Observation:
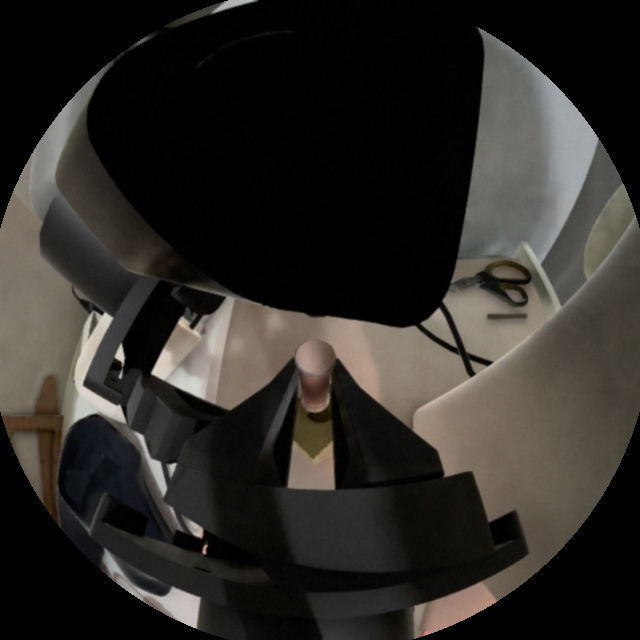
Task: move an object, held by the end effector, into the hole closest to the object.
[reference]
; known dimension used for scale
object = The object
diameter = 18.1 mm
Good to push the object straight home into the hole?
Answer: Not yet. Move the object 3.4 mm right and 2.6 mm to the near side. Then slide it straight in.

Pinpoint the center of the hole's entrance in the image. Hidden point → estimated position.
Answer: [320, 408]

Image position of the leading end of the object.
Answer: [314, 399]

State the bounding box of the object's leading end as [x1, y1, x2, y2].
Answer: [300, 386, 329, 412]

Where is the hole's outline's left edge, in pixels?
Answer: [304, 408]

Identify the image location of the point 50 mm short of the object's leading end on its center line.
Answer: [315, 359]

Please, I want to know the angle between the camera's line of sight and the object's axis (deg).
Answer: 20.6°

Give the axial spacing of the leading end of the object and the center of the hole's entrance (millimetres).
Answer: 11.6 mm

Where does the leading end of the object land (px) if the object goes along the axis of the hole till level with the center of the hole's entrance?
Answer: [314, 405]

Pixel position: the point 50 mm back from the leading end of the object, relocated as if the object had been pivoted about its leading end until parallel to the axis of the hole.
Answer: [313, 358]
